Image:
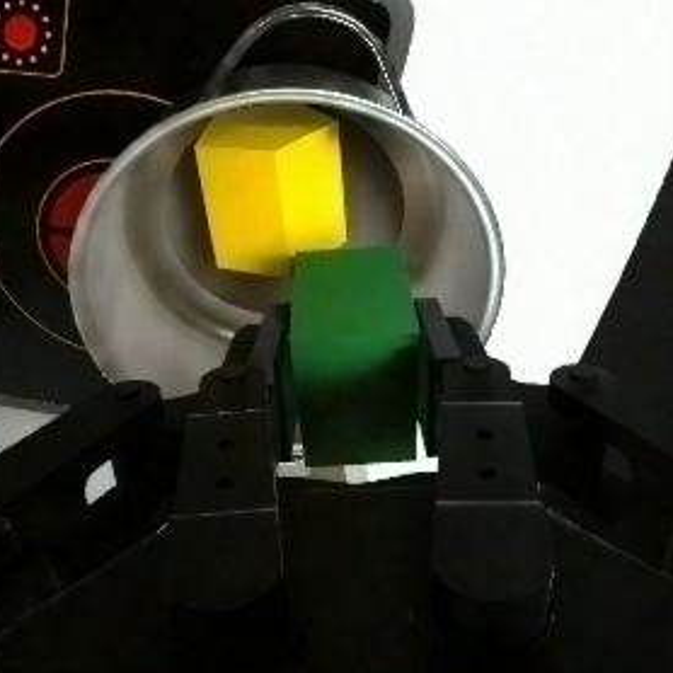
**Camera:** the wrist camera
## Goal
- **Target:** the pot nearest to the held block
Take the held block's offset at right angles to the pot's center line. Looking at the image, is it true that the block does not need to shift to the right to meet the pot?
Yes

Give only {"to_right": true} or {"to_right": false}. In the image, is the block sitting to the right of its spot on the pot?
{"to_right": true}

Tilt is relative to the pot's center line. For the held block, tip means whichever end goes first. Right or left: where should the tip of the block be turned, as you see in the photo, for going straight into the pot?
left

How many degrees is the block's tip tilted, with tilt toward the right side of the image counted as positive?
3.8°

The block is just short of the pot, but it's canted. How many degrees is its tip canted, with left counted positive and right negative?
-3.8°

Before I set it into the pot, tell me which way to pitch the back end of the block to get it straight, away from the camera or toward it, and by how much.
Away from the camera by 2.6°
